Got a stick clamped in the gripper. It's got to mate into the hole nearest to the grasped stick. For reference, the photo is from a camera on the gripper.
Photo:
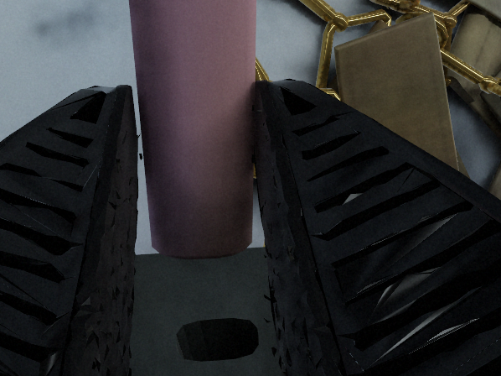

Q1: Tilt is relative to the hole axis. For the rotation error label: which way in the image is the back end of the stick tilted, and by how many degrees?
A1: Right, 6°
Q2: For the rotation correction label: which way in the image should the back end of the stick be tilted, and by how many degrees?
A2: Left, 6°
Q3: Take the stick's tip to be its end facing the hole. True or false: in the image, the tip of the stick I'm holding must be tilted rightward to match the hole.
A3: True
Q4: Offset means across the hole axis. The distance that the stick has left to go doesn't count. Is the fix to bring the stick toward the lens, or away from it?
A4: Toward the lens, 0.7 mm.
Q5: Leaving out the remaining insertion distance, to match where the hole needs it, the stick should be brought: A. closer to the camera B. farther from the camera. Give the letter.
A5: A
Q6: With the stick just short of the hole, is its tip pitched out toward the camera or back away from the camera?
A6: Out toward the camera
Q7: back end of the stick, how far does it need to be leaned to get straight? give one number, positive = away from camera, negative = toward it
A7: -19°
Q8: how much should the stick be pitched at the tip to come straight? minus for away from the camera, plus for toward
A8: -19°
